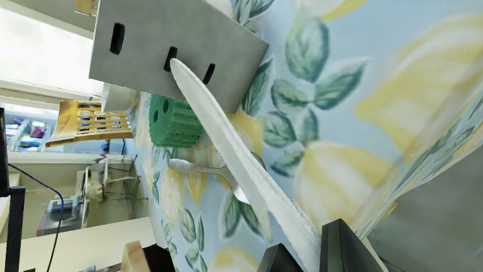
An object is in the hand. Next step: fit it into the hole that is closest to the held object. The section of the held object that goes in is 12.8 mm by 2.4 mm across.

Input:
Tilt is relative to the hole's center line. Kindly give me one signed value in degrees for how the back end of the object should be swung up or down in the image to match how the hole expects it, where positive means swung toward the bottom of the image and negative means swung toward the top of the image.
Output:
-17°

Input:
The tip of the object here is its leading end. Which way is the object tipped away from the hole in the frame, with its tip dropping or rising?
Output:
rising

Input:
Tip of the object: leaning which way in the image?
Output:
Left

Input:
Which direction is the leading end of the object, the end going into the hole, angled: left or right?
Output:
left

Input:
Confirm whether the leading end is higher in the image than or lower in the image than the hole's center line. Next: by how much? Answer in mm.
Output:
higher, 2 mm

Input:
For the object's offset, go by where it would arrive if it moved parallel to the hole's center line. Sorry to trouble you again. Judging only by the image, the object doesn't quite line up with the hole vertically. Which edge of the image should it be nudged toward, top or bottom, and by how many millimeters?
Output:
Bottom, 2 mm

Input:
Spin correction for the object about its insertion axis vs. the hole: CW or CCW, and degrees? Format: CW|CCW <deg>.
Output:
CCW 8

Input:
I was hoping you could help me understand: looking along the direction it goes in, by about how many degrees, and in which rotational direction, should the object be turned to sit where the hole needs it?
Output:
8° counterclockwise

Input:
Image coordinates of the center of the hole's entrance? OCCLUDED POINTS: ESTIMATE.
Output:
(170, 59)

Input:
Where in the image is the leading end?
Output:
(171, 59)

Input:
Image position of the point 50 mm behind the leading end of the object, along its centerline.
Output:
(212, 118)

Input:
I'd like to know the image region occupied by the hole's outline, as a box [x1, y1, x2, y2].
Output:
[164, 47, 176, 70]

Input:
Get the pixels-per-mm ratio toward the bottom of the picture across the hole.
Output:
1.6

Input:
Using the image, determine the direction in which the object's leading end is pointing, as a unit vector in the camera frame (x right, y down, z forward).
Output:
[-0.56, -0.75, 0.35]

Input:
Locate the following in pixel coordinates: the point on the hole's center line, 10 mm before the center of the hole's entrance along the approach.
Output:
(174, 65)

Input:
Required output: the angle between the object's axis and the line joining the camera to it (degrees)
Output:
40°

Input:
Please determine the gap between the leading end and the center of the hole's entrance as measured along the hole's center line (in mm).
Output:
4 mm

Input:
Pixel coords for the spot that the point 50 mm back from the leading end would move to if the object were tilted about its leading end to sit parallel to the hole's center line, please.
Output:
(198, 98)

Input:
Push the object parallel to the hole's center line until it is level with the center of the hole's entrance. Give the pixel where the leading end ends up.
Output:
(169, 57)
